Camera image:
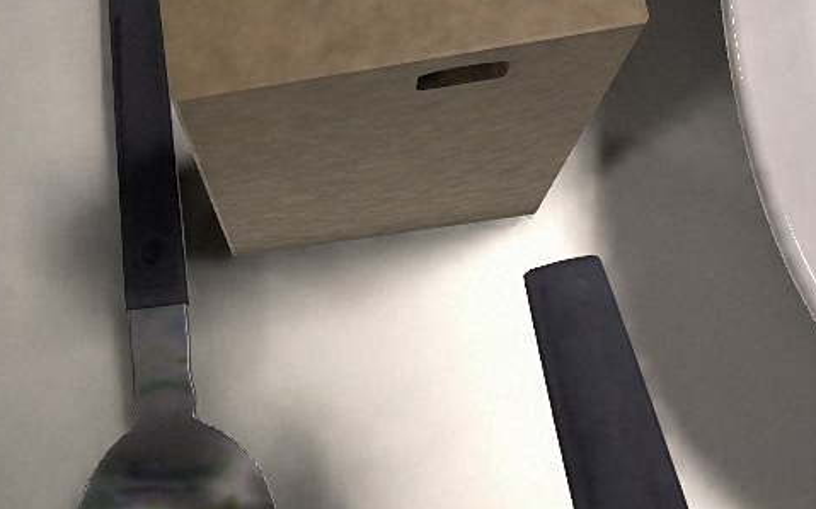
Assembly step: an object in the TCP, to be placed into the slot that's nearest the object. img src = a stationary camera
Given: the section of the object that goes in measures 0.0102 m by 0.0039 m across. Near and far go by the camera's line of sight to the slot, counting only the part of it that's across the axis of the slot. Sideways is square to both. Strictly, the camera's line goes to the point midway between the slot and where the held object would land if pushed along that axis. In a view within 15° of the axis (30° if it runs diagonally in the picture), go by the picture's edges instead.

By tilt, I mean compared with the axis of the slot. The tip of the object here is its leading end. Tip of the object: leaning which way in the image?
Left
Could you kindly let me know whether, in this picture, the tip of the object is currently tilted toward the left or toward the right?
The tip is tilted toward the left.
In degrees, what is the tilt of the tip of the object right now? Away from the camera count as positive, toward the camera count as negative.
+10°
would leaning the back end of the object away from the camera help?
yes
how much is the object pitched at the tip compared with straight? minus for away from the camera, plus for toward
-10°
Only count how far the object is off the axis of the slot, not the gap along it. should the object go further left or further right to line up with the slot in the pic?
further left
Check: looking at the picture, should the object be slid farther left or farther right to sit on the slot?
Farther left
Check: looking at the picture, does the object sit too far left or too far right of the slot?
Too far right
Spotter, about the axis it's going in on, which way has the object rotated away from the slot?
Counterclockwise
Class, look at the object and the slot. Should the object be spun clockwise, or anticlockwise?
clockwise
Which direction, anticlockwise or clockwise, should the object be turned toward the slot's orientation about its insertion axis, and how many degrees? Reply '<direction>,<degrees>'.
clockwise,12
